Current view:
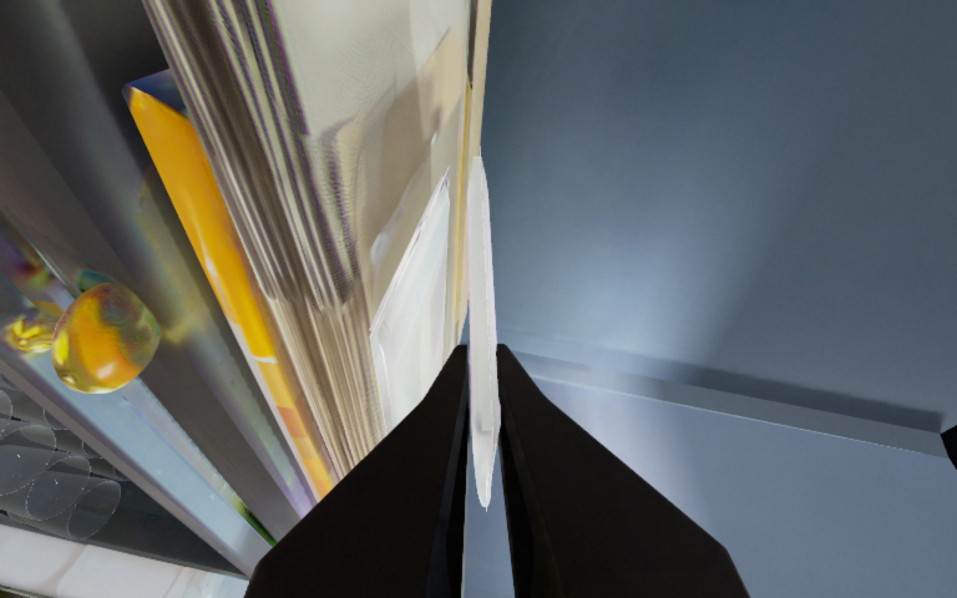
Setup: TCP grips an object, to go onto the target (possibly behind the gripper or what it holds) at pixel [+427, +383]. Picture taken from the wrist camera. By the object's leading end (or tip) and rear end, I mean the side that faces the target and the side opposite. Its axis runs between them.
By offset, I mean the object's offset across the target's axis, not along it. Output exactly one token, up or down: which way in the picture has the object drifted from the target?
up

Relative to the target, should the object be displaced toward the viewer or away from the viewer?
Away from the viewer

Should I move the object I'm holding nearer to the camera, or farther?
I should move it farther.

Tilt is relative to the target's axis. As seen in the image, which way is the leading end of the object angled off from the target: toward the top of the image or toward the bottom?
bottom
